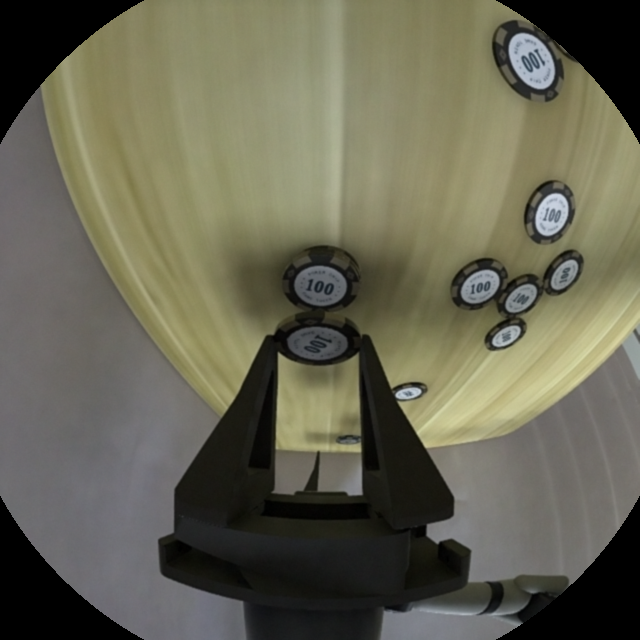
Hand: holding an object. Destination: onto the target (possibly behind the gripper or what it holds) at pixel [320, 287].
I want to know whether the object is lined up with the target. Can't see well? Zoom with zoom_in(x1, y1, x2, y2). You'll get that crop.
zoom_in(200, 210, 410, 420)
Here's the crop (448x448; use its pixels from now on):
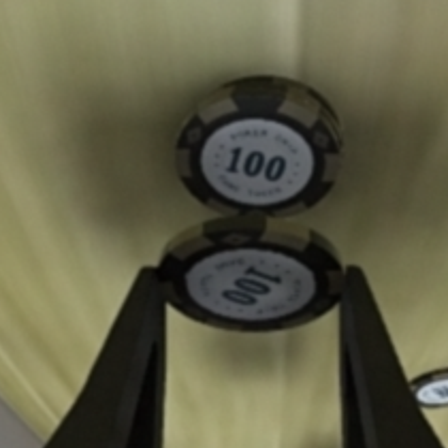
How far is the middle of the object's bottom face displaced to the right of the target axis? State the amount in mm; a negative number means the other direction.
0
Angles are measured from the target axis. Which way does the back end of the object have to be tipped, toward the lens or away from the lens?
Toward the lens
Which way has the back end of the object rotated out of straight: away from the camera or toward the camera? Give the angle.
Away from the camera, 3°
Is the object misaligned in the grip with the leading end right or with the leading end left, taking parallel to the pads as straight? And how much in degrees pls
Unclear from this view: somewhere between 15 deg left and 17 deg right. I'd look again from closer, or from another side.
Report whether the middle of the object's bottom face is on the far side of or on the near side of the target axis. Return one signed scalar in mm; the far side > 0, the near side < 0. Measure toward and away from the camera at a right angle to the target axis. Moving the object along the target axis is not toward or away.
6
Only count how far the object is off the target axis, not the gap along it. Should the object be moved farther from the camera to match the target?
No
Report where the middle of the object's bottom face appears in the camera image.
(251, 275)
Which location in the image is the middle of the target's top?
(256, 165)
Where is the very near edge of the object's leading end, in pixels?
(255, 214)
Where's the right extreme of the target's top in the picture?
(340, 170)
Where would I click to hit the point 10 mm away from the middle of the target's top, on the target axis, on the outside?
(254, 193)
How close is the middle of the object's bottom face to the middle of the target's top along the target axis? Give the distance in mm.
29 mm
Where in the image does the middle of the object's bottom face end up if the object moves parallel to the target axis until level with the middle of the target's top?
(256, 183)
